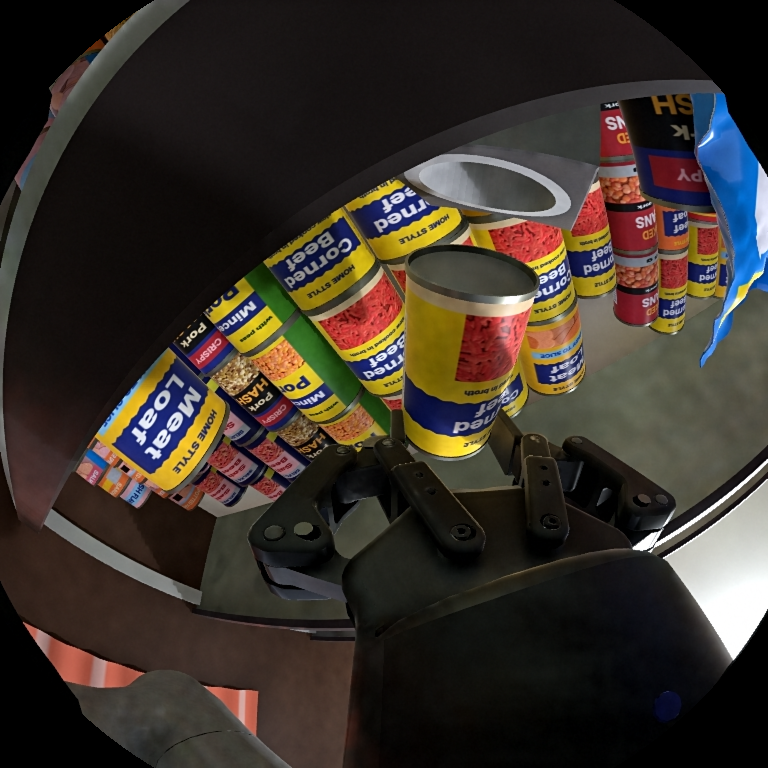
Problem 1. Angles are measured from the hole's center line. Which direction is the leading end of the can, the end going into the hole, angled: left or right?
left
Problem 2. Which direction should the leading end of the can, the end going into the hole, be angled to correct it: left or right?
right
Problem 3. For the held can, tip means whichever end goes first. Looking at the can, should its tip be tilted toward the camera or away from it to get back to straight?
away
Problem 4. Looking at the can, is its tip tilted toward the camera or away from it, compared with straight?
toward
